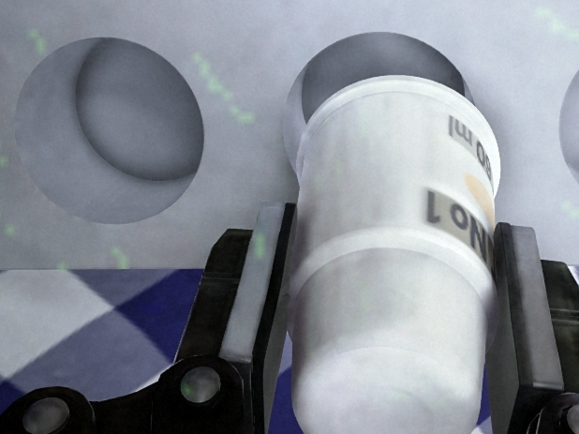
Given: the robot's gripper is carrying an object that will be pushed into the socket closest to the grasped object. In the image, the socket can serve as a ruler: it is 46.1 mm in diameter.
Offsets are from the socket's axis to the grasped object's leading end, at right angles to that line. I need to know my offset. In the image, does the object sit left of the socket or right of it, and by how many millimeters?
Right of it, 4.4 mm
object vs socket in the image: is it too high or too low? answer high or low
low
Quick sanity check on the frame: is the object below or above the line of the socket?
Below
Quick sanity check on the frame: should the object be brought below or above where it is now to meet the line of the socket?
Above
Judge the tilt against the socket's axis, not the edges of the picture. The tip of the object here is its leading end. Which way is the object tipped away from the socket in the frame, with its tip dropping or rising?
rising
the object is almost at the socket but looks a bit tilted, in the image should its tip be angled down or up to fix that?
its tip should be angled down.
